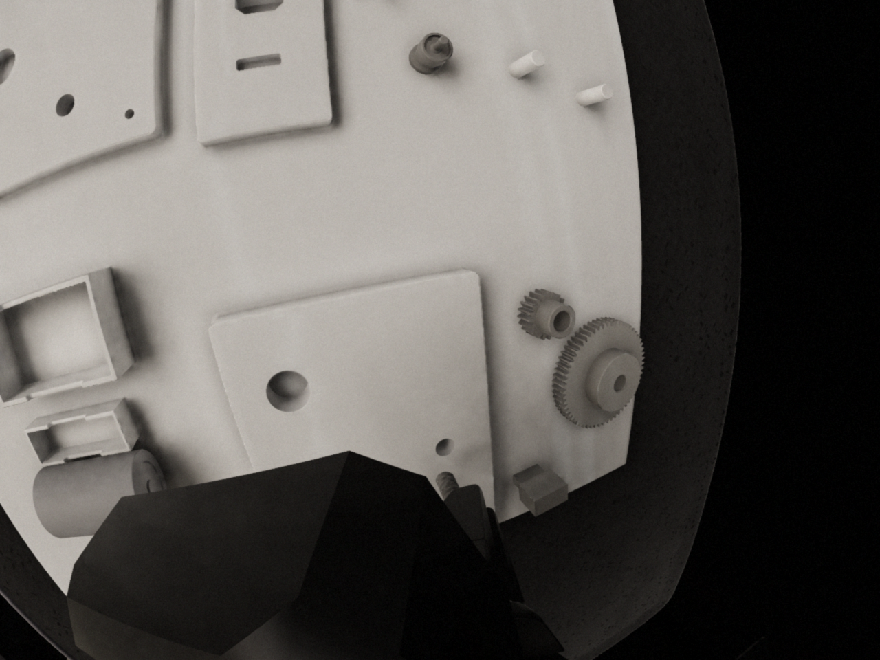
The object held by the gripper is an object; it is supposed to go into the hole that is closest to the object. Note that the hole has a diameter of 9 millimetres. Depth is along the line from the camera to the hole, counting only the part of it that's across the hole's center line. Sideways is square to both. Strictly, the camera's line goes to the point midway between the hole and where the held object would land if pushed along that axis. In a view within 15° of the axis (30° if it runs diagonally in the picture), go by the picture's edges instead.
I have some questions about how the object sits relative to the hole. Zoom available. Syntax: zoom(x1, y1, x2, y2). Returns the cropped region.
zoom(390, 410, 490, 510)
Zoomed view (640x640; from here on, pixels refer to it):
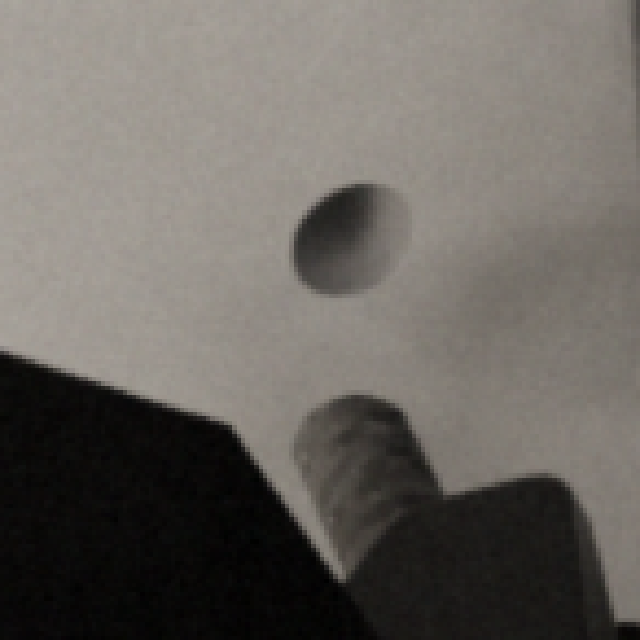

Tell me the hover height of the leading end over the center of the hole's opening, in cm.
1.26

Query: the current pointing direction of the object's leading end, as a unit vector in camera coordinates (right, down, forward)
[-0.27, -0.29, 0.92]

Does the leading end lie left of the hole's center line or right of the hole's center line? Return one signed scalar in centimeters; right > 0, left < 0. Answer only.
-0.81

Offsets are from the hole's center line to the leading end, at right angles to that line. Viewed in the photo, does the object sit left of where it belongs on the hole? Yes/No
Yes

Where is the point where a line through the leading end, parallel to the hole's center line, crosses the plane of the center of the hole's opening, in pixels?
(283, 339)

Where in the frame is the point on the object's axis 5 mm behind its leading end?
(371, 483)

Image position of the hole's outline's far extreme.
(383, 282)

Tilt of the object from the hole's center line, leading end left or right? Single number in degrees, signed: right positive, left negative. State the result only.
6

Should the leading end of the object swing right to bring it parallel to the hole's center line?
No

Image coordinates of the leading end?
(350, 437)

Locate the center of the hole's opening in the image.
(354, 241)

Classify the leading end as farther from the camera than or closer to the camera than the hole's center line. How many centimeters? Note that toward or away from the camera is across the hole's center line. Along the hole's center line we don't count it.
0.37 cm farther

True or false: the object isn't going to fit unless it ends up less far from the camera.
True
